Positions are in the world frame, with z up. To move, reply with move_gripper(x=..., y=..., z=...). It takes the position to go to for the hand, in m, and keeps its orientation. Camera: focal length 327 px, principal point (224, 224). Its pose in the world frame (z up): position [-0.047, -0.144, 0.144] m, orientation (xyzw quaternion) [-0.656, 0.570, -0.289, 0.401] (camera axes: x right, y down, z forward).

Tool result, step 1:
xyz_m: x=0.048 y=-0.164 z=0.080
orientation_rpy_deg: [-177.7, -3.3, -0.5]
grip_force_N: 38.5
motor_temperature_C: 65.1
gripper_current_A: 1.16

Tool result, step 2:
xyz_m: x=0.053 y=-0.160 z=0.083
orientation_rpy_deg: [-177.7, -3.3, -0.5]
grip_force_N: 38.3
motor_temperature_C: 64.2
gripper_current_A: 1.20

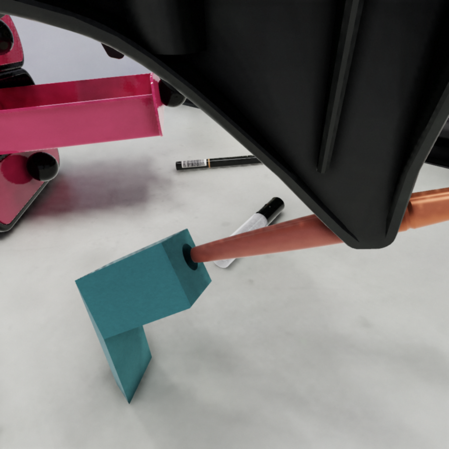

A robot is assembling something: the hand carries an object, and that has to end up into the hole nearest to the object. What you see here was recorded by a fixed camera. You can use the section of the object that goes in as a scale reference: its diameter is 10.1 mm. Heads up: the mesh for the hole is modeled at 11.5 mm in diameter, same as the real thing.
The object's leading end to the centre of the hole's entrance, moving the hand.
move_gripper(x=0.053, y=-0.159, z=0.083)
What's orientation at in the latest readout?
[-177.7, -3.3, -0.5]
